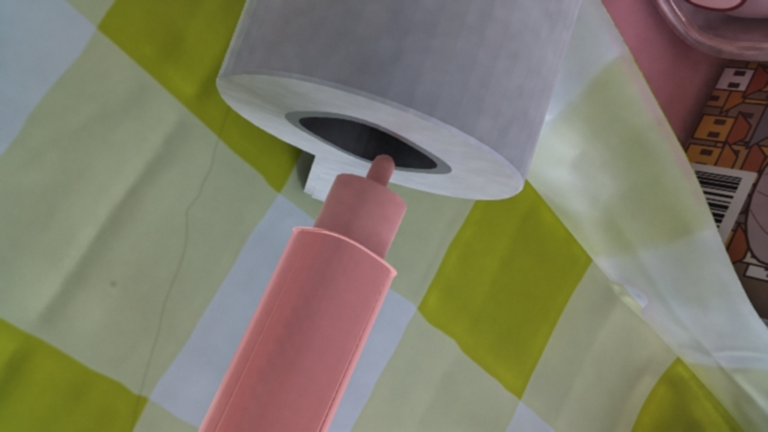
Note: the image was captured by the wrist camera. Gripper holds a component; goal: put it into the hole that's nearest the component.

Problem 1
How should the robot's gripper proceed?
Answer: Swing the component's back end 5 deg right and 8 deg away from the camera, pivoting on its leading end. Shift the component 3.4 mm left. Then guide it straight in.
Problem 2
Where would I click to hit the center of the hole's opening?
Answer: [367, 143]
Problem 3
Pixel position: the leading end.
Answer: [387, 156]
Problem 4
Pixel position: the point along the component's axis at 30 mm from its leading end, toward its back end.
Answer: [303, 341]
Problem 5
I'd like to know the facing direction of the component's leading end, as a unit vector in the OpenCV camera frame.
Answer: [0.39, -0.88, 0.29]
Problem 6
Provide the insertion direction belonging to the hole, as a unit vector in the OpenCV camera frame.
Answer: [0.32, -0.94, 0.15]
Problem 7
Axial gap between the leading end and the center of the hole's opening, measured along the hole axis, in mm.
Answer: 1.1 mm
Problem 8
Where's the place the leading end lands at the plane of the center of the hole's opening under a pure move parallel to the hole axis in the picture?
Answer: [390, 148]
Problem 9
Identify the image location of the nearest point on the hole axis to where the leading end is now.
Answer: [365, 150]
